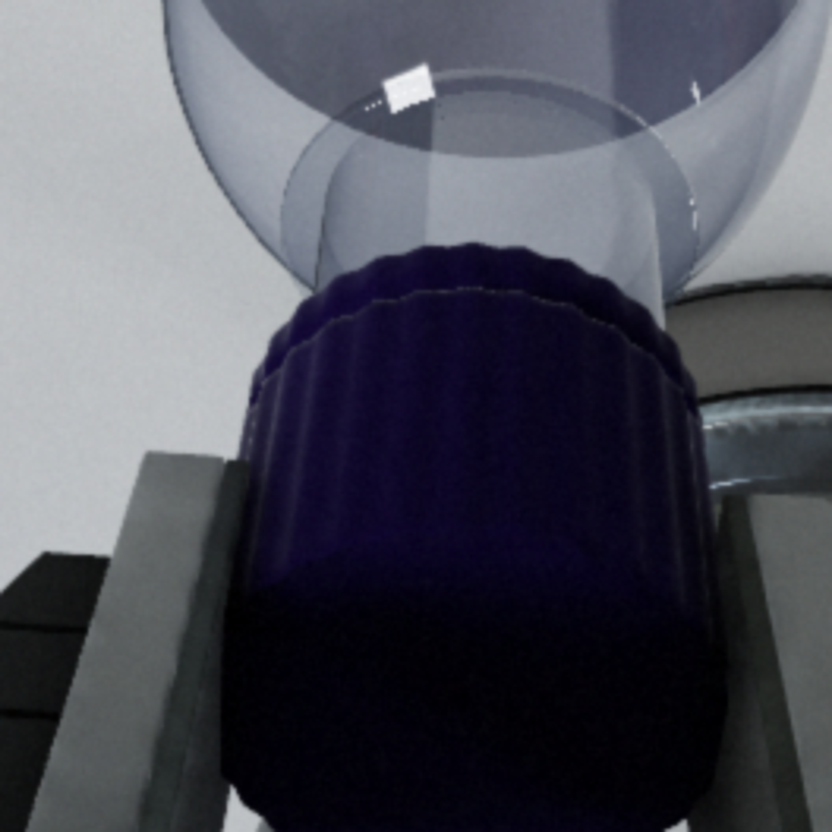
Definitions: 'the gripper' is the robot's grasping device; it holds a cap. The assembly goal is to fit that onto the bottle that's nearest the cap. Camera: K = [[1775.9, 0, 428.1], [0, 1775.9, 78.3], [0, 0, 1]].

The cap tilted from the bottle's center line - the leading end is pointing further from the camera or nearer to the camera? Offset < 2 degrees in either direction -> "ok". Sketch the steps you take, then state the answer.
Leading end at (473, 420)
20 mm back along its center line: (465, 657)
If it were straight, that would be at (465, 687)
The difference has a component of 26.7 px nearer to the camera
At about 10.24 px/mm, that's 26.7 / 10.24 = 2.6 mm
Its back end leans asin(2.6 / 20) = 7° that way, so its leading end points further from the camera
Final answer: further

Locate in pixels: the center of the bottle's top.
(488, 244)

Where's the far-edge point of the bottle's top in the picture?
(484, 388)

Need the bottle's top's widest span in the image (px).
422 px

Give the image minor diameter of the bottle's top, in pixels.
307 px

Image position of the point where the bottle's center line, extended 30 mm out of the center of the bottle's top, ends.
(480, 585)

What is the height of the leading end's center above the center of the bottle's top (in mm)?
17.1 mm

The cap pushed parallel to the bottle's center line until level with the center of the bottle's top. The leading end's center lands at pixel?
(478, 242)
